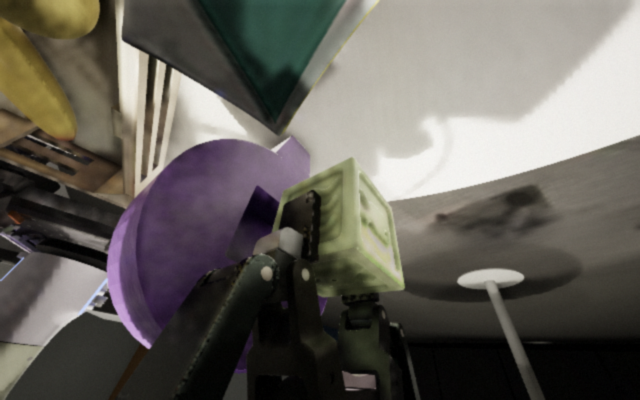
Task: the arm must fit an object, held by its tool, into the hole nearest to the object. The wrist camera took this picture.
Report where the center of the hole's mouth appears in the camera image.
[273, 236]
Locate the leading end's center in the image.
[302, 243]
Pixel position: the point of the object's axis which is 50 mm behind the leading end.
[372, 223]
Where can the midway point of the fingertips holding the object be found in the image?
[332, 221]
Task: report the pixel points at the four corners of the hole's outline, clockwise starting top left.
[256, 184], [305, 223], [291, 289], [223, 256]
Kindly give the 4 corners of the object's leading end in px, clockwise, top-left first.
[282, 189], [328, 227], [322, 298], [259, 269]
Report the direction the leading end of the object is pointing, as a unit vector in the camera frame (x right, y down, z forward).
[-0.80, 0.32, 0.51]
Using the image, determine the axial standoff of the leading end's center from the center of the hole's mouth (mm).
19.5 mm
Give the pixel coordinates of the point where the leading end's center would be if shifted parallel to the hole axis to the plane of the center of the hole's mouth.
[281, 248]
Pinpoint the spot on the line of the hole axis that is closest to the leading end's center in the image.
[294, 229]
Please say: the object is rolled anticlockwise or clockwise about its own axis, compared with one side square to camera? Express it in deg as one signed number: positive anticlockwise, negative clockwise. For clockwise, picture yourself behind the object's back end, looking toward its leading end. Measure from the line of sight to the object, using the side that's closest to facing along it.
-35
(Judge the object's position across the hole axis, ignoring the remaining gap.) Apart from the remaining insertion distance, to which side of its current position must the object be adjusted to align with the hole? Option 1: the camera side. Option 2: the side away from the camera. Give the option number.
1
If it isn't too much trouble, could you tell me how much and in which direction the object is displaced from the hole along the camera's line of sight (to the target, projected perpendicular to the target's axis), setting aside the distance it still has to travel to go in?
4.2 mm away from the camera
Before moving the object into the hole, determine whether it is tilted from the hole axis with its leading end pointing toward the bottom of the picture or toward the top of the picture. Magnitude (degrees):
down, 1°
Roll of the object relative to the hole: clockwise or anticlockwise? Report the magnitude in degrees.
anticlockwise, 2°
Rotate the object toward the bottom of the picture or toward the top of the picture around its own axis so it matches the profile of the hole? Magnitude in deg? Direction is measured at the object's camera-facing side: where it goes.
up, 2°
